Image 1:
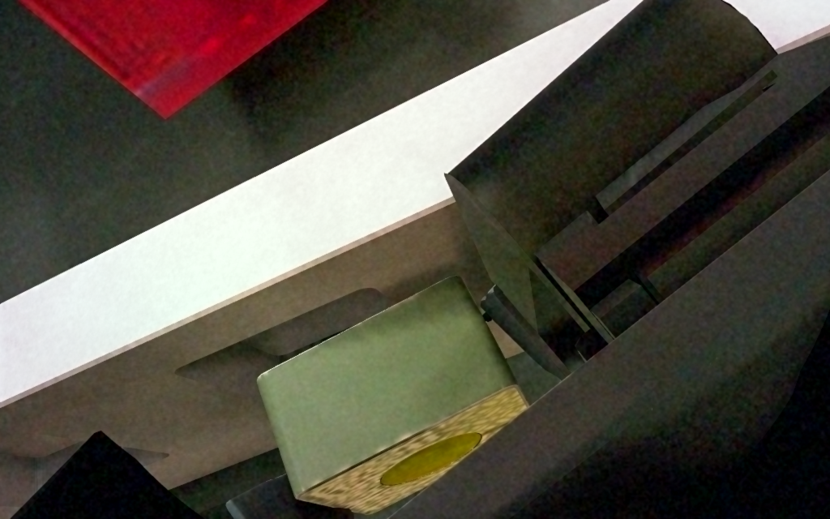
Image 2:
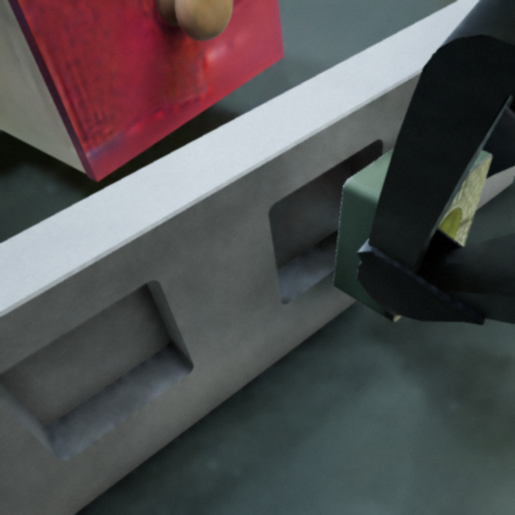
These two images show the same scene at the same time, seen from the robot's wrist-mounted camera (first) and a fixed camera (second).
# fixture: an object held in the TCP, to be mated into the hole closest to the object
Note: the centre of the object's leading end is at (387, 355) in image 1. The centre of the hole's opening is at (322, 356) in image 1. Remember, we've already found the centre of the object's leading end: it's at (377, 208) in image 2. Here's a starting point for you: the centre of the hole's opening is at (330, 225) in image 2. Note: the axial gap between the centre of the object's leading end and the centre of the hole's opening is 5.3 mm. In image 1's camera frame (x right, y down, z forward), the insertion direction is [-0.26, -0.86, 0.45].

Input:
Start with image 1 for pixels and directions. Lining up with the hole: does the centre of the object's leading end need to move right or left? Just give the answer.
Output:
left
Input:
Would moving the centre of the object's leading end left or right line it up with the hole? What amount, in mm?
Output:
left, 11.7 mm
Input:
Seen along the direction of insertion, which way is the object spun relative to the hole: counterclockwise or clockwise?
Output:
It's spun clockwise.
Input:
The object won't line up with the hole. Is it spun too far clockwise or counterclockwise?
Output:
It's spun 8° too far clockwise.
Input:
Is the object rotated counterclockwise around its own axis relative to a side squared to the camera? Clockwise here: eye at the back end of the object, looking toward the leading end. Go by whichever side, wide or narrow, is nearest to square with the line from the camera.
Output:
yes
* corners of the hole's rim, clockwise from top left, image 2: (267, 207), (383, 135), (377, 239), (282, 307)
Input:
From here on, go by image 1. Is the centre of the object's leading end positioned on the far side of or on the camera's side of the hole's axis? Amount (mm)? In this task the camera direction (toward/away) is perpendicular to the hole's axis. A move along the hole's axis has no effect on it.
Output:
camera's side, 6.2 mm
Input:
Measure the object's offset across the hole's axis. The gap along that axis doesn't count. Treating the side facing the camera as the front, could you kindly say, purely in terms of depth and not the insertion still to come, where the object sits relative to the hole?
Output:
In front of it
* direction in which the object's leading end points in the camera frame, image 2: [-0.72, -0.46, 0.53]
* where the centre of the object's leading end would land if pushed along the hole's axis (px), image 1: (380, 329)
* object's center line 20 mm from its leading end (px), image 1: (430, 456)
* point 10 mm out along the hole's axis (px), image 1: (333, 405)
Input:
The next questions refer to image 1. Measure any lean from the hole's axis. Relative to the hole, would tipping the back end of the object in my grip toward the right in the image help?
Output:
No
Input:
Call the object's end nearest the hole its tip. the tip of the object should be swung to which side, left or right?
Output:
right
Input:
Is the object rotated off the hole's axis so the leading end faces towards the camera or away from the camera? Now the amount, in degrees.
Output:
away, 2°
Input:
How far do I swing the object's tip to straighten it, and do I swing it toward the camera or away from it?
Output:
2°, toward the camera
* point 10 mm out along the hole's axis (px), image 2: (355, 243)
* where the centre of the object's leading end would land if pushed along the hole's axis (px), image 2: (363, 199)
